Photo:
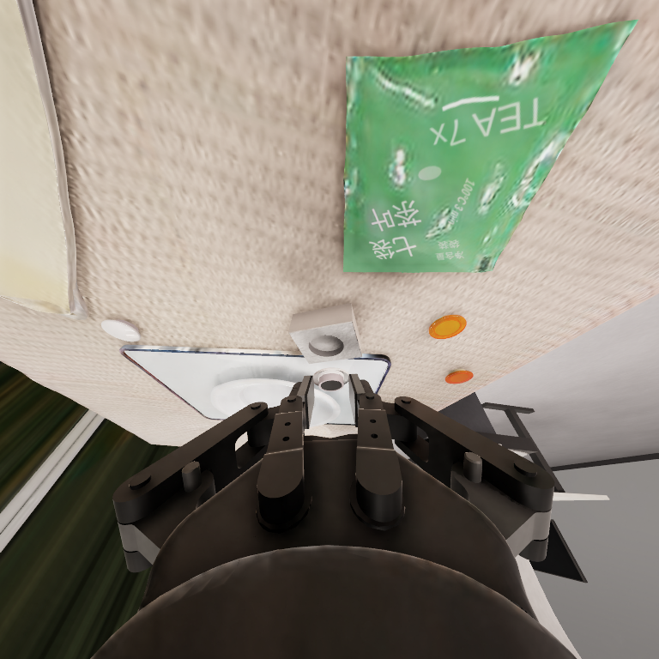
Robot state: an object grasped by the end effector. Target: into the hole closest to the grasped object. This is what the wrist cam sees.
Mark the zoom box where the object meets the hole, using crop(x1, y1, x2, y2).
crop(260, 300, 360, 400)
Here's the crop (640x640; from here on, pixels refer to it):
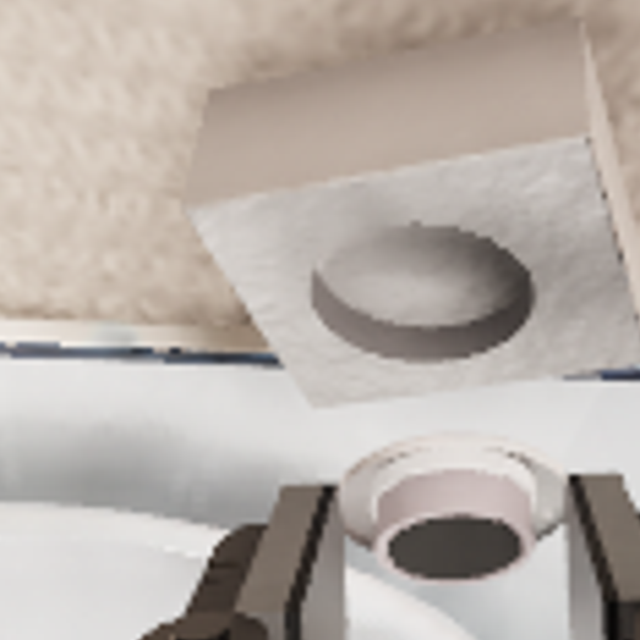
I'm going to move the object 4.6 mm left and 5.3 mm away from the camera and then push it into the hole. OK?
No. That move goes the wrong way. Swing the object's rear end 3.7° left, pivoting on its leading end. Shift the object 4.6 mm left and 5.3 mm towards the camera. Then push it straight in.
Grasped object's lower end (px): (451, 469)
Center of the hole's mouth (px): (421, 297)
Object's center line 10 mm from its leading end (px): (454, 543)
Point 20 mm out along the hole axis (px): (415, 427)
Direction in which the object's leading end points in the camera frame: [-0.04, -0.73, 0.68]
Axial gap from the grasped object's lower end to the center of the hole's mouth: 22.6 mm
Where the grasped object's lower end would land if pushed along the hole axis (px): (454, 322)
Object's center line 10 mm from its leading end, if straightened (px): (449, 543)
